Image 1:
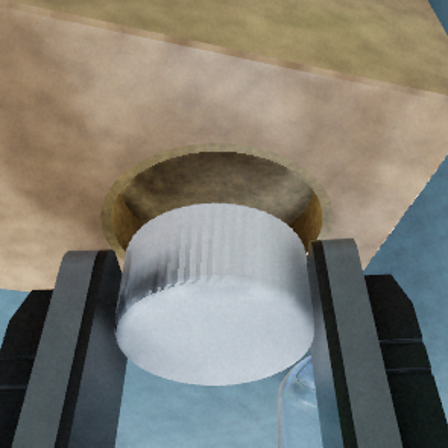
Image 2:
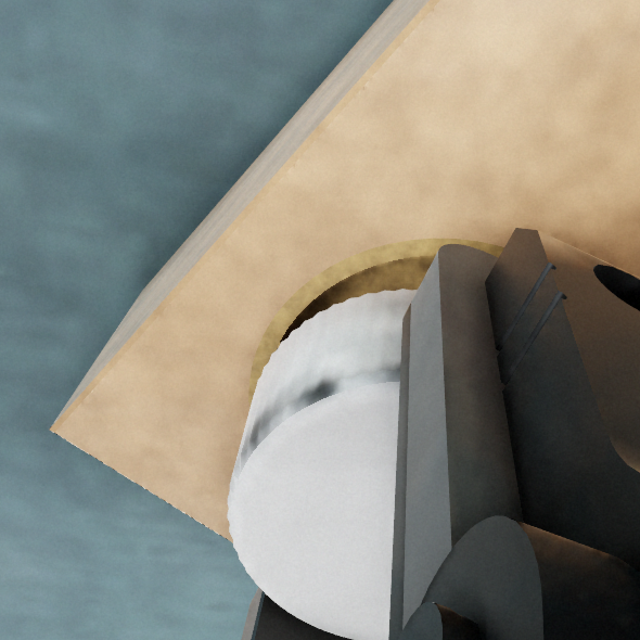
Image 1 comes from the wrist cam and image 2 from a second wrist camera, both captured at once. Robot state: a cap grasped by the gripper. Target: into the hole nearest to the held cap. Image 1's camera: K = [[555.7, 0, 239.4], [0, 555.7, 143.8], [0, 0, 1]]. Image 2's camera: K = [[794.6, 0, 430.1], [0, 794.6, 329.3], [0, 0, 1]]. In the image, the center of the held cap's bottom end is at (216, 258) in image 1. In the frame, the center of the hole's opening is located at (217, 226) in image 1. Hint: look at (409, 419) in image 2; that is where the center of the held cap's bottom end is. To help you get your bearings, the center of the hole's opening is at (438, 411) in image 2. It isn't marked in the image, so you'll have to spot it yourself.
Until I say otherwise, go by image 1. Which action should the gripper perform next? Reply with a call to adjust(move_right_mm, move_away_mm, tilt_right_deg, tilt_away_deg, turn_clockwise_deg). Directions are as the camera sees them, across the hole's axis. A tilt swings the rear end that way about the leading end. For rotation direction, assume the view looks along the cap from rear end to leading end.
adjust(0.3, -3.7, 0, 2, 0)
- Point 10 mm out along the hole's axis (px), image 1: (217, 274)
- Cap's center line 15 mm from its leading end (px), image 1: (215, 335)
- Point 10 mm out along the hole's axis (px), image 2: (439, 471)
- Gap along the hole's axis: 4.2 mm
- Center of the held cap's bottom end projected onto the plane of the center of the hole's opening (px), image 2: (409, 396)
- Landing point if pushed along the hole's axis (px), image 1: (216, 239)
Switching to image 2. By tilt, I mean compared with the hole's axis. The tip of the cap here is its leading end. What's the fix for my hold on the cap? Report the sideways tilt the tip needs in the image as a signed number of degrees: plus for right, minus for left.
2°
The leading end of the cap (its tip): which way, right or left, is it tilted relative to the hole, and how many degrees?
Left, 2°
